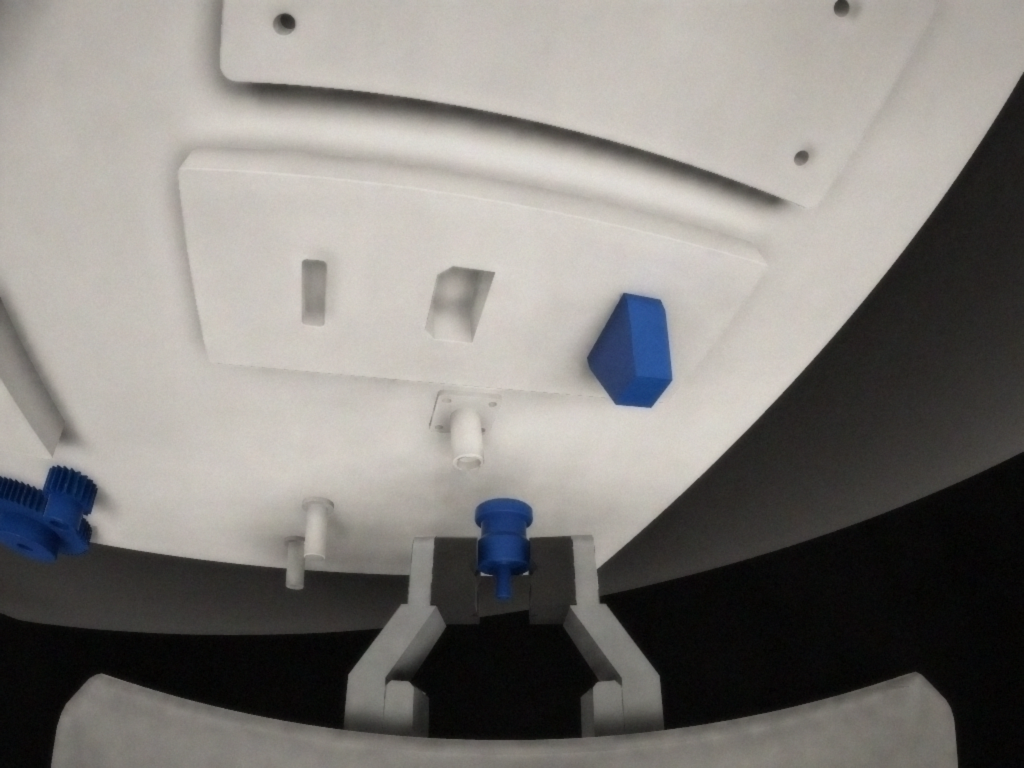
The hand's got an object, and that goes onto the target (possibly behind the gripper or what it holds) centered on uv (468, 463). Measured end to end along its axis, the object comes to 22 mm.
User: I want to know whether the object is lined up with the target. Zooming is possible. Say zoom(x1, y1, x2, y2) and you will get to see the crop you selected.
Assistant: zoom(370, 410, 610, 650)
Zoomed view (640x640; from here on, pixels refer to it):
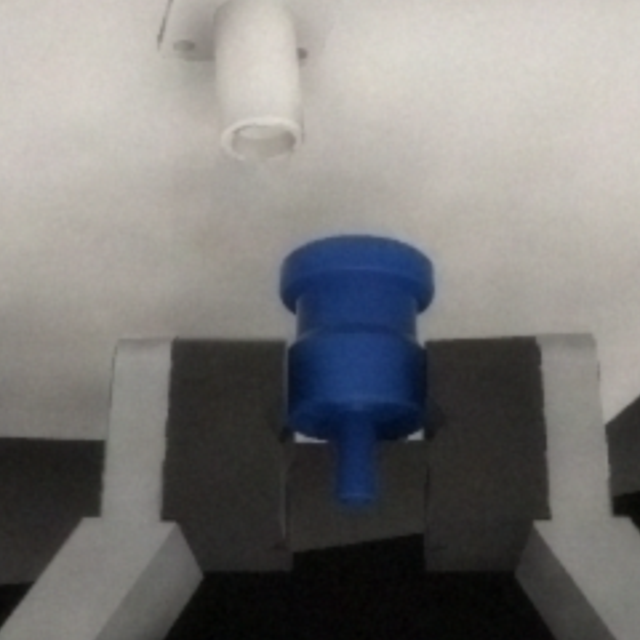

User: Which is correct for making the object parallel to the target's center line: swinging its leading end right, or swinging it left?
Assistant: left

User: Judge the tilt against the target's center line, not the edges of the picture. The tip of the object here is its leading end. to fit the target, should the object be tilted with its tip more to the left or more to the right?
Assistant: left

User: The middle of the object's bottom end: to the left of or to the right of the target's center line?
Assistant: right

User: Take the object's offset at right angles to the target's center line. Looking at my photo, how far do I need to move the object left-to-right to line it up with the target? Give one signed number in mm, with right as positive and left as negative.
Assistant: -7.6 mm

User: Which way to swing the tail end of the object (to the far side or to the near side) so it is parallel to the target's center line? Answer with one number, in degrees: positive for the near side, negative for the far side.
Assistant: 0
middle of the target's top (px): (262, 142)
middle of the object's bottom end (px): (356, 266)
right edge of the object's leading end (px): (433, 266)
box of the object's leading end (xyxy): [279, 233, 433, 297]
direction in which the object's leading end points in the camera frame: [0.00, -0.78, 0.62]
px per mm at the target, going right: 10.3
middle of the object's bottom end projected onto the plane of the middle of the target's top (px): (341, 136)
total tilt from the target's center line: 6°
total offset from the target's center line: 7.6 mm
